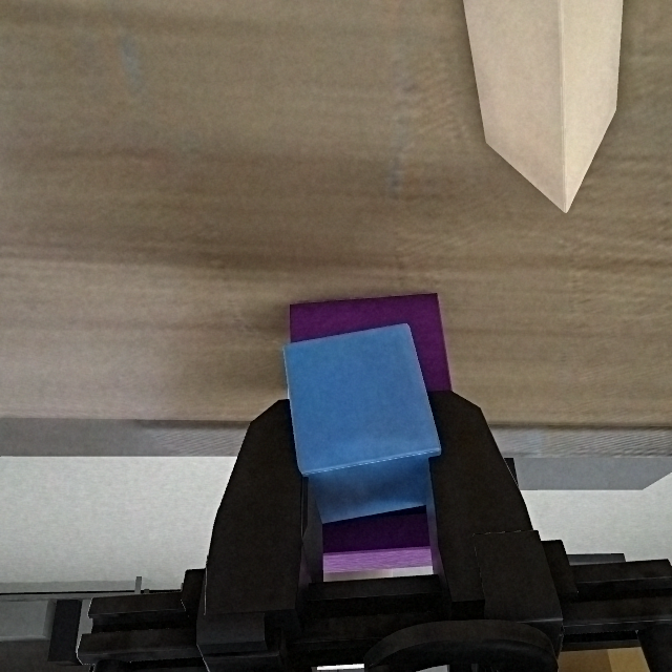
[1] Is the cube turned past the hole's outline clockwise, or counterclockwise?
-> counterclockwise

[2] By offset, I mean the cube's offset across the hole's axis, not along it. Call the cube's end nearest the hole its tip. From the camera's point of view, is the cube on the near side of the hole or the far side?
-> The near side.

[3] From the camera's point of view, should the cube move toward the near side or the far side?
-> Toward the far side.

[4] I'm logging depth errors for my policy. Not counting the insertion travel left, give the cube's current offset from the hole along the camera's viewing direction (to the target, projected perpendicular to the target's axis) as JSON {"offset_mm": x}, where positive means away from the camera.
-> {"offset_mm": -3.7}

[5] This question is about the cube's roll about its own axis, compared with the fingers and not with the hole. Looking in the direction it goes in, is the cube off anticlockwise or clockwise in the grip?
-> anticlockwise

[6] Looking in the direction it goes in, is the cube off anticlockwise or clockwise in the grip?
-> anticlockwise

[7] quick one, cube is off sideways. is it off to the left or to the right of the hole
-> to the left

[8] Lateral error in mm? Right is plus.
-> -2.7 mm

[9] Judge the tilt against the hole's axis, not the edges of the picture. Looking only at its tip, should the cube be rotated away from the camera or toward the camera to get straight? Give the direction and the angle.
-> Away from the camera, 4°

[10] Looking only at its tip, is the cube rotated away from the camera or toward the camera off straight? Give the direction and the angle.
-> Toward the camera, 4°
